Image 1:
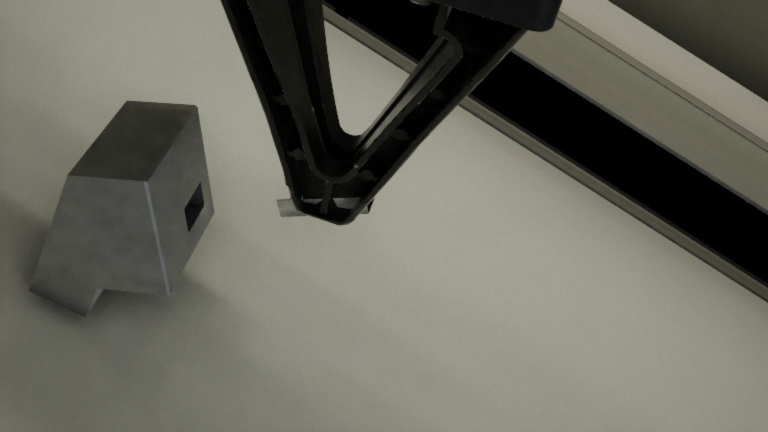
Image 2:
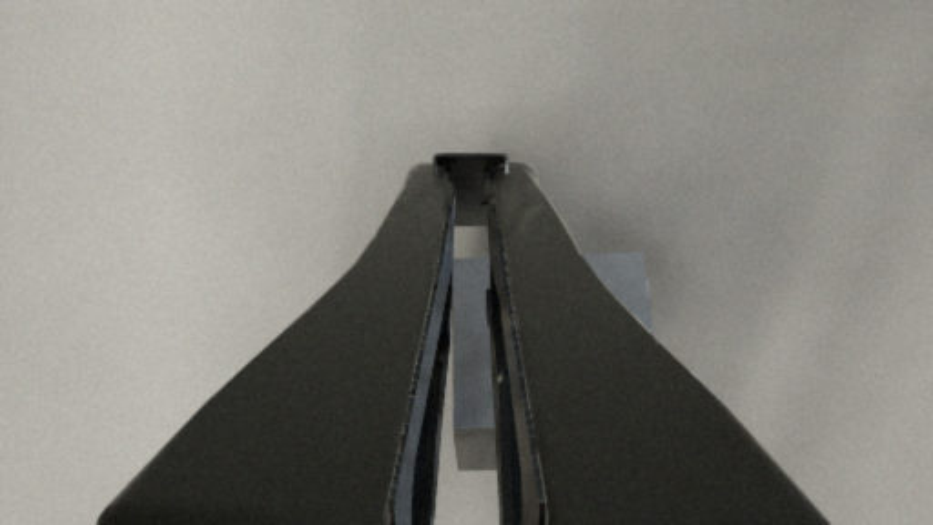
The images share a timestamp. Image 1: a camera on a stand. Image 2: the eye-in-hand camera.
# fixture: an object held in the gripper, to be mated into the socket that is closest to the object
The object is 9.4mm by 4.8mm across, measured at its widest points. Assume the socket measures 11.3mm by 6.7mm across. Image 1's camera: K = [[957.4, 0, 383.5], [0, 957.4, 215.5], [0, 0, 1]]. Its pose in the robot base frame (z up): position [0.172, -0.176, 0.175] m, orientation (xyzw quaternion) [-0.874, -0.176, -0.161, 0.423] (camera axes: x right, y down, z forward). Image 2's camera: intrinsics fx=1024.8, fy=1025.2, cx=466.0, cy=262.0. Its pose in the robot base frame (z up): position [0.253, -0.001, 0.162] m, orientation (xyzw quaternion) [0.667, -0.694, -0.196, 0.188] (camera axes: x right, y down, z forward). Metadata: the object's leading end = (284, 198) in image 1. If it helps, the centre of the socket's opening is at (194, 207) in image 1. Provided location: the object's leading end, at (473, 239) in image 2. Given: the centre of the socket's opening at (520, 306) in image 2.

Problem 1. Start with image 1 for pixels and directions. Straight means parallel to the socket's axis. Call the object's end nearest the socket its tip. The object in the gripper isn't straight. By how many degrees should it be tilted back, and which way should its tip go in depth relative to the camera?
5°, tip toward the camera
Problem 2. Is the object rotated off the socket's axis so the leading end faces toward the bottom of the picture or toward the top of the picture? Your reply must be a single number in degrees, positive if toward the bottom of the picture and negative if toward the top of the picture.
6
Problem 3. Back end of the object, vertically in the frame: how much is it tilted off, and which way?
6°, up
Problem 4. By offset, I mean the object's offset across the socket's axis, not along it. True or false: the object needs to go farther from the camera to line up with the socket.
False
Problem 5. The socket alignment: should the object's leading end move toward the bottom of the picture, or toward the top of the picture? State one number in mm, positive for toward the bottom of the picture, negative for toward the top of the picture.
3.7
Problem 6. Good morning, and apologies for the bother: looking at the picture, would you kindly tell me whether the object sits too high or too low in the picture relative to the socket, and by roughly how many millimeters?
Too high, by 3.7 mm
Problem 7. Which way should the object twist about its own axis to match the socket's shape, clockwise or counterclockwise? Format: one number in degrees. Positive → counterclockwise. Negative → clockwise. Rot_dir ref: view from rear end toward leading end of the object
2
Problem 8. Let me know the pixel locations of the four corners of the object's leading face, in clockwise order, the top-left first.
(287, 179), (291, 196), (281, 218), (276, 200)
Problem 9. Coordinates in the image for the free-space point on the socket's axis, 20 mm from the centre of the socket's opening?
(278, 213)
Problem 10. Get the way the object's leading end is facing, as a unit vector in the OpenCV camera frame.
[-0.97, 0.03, 0.25]
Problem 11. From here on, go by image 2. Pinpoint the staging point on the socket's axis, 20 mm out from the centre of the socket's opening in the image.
(522, 238)
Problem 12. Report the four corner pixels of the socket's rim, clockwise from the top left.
(484, 288), (555, 286), (558, 323), (485, 326)
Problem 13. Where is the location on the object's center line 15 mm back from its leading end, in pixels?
(471, 192)
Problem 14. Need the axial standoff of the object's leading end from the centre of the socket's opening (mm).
19.6
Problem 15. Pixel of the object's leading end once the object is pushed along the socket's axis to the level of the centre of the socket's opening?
(477, 305)
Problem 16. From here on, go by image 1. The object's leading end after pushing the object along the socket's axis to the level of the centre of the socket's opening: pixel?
(204, 192)
